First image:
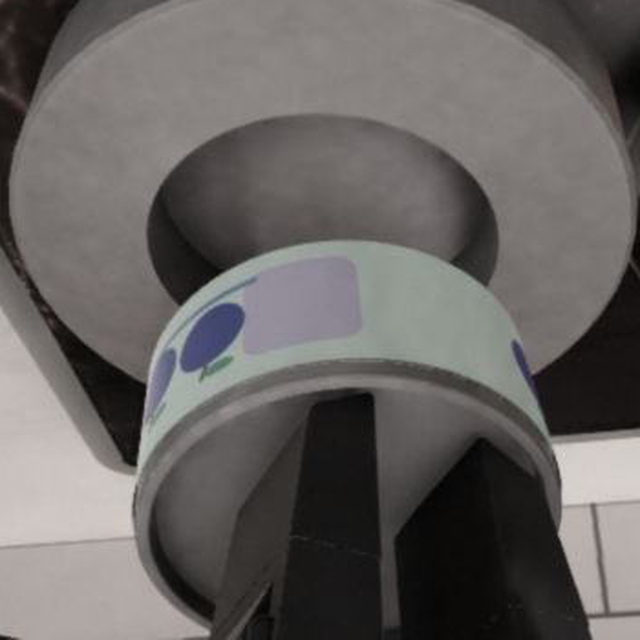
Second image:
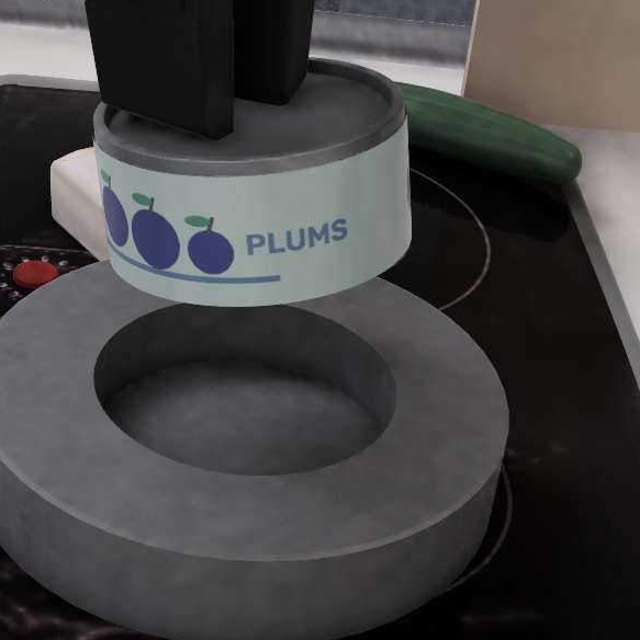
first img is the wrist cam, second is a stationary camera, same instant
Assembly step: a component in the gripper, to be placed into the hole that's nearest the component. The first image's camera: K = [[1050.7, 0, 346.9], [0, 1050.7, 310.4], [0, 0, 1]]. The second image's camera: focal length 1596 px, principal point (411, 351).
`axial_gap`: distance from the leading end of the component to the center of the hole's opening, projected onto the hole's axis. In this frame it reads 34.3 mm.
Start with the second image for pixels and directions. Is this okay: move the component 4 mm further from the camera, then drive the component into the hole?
Not yet. That move goes the wrong way. Tilt the component's rear end 10° to the right and 6° nearer to the camera, pivoting on its leading end. Move the component 4 mm nearer to the camera. Then push it straight in.
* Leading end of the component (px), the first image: (339, 395)
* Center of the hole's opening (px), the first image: (323, 253)
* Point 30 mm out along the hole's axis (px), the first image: (317, 377)
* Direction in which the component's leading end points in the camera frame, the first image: [-0.06, -0.62, 0.78]
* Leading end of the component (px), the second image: (261, 238)
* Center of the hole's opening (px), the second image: (247, 380)
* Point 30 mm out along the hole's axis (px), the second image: (258, 265)
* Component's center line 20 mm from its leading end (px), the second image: (253, 150)
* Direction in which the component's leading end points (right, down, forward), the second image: [0.04, 0.88, 0.48]
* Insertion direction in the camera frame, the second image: [-0.14, 0.82, 0.55]
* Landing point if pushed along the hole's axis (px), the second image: (248, 370)
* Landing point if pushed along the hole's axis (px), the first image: (343, 251)
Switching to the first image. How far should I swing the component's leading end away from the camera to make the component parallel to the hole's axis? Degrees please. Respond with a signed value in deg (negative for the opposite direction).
-11
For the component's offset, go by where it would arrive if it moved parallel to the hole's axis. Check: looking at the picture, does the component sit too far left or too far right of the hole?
Too far right
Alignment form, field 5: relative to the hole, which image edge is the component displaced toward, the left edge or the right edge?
Right edge
